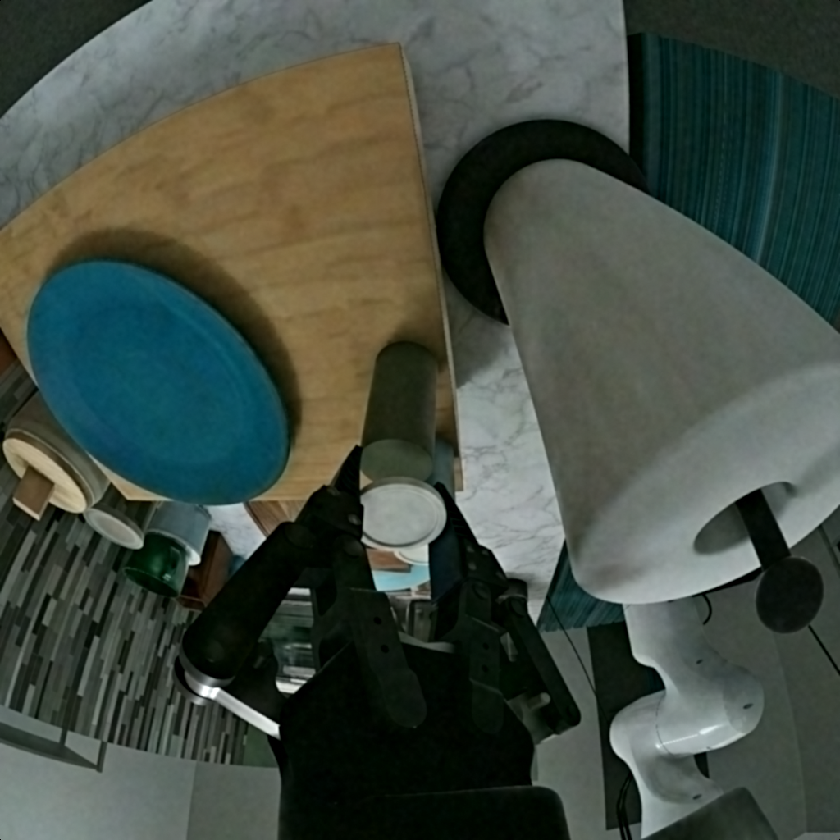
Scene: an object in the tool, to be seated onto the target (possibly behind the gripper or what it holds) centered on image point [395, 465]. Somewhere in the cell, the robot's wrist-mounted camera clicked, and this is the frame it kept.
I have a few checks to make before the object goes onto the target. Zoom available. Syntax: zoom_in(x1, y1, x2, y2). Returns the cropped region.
zoom_in(300, 390, 510, 600)
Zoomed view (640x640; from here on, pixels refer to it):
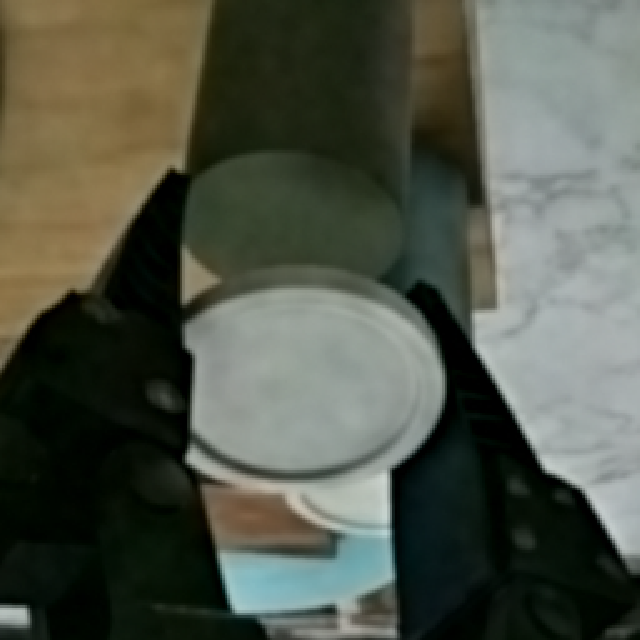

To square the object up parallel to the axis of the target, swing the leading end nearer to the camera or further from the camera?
Nearer

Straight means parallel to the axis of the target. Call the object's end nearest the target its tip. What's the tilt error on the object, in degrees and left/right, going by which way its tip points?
4° left

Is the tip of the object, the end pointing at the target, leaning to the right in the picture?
No

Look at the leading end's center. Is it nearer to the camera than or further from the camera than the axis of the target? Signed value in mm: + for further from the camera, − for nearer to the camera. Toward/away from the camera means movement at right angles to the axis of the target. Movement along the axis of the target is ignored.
-6.4

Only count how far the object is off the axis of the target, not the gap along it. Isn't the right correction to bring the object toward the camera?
No
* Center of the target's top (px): [290, 231]
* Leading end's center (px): [296, 374]
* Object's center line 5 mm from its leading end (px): [296, 398]
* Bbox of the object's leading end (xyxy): [151, 263, 441, 469]
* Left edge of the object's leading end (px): [150, 368]
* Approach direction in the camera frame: [0.03, -0.69, 0.73]
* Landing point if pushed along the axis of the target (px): [309, 207]
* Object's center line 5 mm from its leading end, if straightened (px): [293, 403]
